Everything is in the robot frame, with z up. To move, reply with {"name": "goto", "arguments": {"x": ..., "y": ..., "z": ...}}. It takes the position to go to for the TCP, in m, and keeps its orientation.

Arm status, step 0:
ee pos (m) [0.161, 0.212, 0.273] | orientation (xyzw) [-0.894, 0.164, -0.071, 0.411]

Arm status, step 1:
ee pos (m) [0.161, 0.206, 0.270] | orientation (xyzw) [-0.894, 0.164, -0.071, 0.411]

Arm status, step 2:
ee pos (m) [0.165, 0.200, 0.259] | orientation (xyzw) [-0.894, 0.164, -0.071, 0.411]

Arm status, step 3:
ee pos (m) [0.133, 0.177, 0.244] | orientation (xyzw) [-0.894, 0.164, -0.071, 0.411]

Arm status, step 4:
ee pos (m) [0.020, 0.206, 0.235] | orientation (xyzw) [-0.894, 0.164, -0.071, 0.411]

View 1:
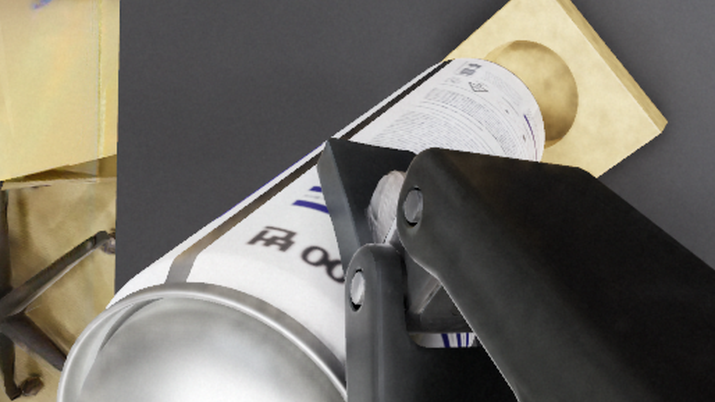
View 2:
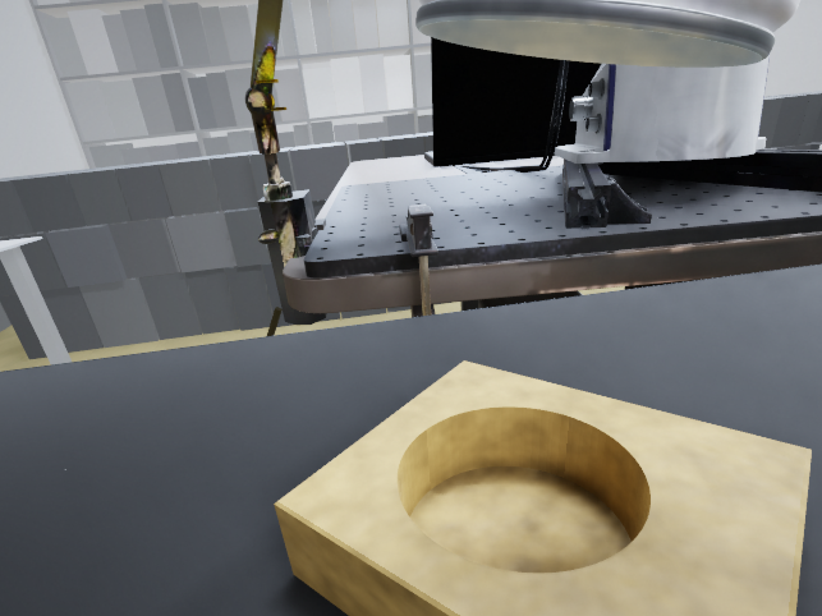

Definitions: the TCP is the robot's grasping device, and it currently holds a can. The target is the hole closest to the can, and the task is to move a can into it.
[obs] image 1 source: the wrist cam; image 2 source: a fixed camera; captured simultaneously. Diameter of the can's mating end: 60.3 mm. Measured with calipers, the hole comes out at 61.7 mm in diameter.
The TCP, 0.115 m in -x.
{"name": "goto", "arguments": {"x": -0.095, "y": 0.206, "z": 0.235}}
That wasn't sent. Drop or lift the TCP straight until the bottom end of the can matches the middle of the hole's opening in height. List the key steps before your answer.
Now at [0.020, 0.206, 0.235]
Move by [0.000, 0.000, -0.091]
x: 0.020 + 0.000 = 0.020
y: 0.206 + 0.000 = 0.206
z: 0.235 - 0.091 = 0.144
Answer: {"name": "goto", "arguments": {"x": 0.020, "y": 0.206, "z": 0.144}}
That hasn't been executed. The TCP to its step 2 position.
{"name": "goto", "arguments": {"x": 0.165, "y": 0.200, "z": 0.259}}
